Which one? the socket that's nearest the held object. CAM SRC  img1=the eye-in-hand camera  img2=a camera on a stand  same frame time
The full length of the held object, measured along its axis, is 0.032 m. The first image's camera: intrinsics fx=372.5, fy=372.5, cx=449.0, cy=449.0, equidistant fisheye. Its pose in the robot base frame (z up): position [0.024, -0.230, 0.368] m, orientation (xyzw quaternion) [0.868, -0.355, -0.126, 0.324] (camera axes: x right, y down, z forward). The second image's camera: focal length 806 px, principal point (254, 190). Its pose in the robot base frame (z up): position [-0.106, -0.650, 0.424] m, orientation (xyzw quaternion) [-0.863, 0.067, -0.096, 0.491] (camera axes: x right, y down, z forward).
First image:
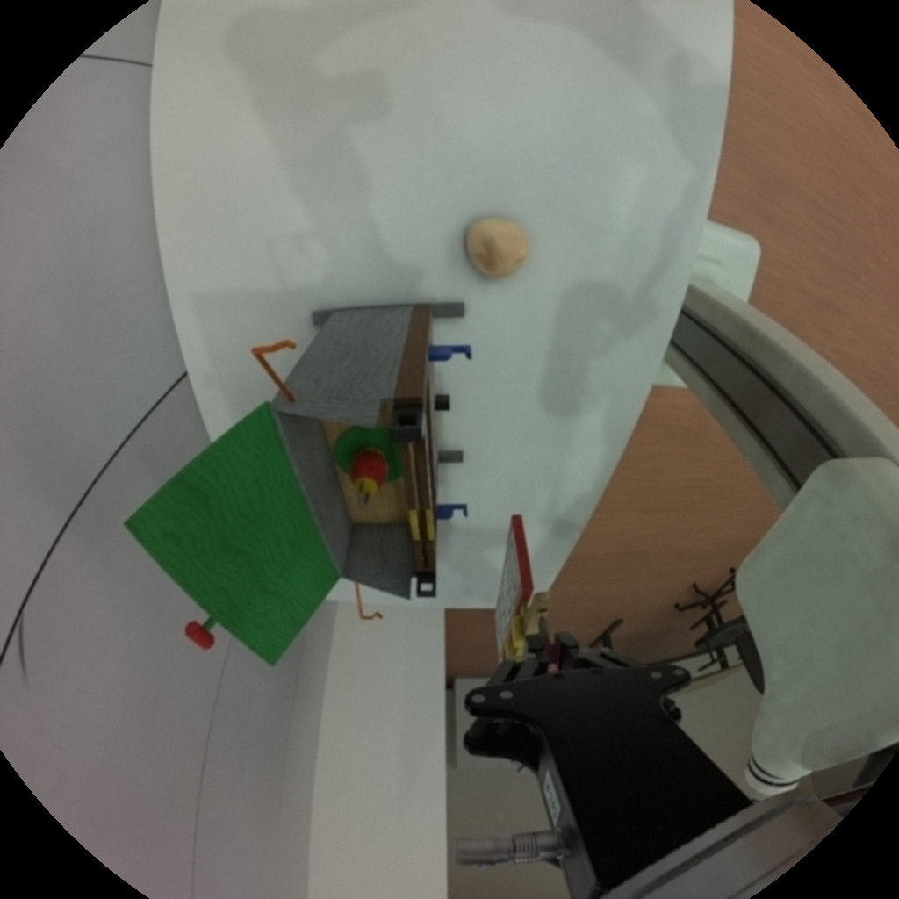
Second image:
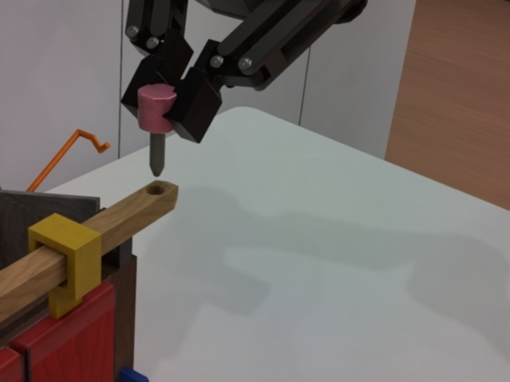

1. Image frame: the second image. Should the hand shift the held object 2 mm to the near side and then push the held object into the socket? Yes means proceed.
Yes. It's already straight, so go ahead.
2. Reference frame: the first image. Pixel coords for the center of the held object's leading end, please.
(541, 616)
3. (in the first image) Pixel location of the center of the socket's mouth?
(541, 610)
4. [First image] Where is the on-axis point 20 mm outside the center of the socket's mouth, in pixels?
(546, 642)
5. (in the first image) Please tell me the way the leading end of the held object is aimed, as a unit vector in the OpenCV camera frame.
[0.02, -0.65, 0.76]
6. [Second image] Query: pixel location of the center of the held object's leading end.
(156, 176)
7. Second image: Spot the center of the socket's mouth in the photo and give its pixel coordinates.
(154, 190)
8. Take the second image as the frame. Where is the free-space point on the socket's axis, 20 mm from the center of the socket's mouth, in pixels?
(157, 139)
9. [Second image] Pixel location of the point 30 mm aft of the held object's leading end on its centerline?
(158, 95)
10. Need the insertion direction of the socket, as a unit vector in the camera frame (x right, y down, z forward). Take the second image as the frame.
[-0.10, 0.86, 0.50]
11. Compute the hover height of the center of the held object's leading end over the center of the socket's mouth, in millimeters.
4 mm
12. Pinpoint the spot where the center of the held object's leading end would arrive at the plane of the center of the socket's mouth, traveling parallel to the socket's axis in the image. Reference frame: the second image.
(156, 187)
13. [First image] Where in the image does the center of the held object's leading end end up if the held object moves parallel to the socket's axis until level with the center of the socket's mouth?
(540, 609)
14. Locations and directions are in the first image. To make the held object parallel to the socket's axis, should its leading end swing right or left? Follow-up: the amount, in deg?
left, 1°
